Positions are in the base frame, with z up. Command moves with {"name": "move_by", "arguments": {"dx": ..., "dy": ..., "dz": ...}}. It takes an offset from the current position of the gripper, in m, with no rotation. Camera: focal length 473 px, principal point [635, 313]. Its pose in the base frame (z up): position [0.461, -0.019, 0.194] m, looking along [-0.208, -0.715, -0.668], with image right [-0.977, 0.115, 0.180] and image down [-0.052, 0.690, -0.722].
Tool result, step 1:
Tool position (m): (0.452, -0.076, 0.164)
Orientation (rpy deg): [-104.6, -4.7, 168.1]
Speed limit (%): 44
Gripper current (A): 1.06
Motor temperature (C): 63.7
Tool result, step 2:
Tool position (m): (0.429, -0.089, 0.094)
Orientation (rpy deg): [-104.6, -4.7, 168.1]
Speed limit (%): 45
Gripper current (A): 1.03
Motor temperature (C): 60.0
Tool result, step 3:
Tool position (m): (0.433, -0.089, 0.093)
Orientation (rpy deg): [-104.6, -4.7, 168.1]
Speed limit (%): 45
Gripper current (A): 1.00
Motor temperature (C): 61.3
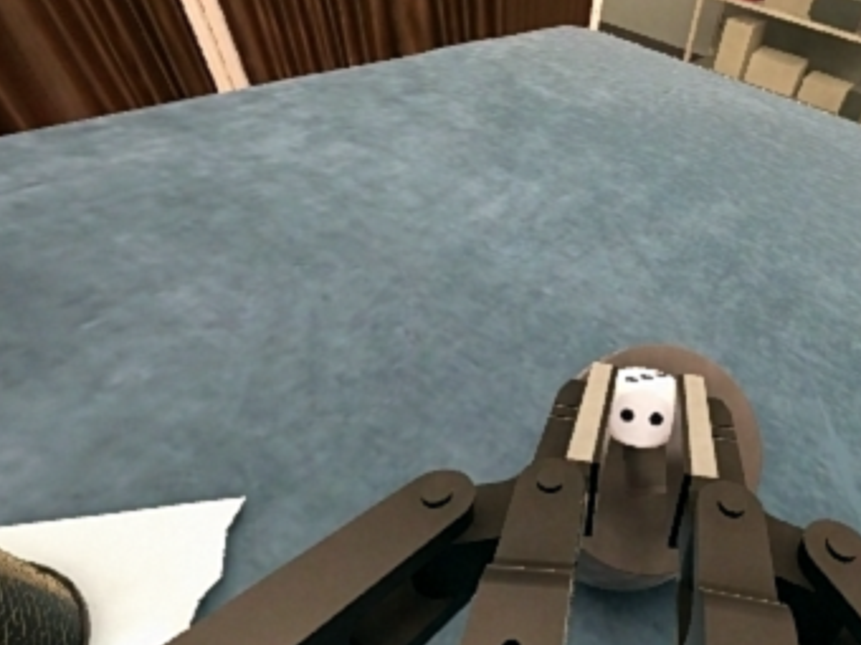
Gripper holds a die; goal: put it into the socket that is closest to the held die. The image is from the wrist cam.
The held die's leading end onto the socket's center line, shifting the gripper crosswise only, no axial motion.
{"name": "move_by", "arguments": {"dx": -0.009, "dy": 0.015, "dz": -0.012}}
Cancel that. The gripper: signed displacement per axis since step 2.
(0.004, 0.000, -0.001)
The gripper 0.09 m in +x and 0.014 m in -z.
{"name": "move_by", "arguments": {"dx": 0.090, "dy": 0.000, "dz": -0.014}}
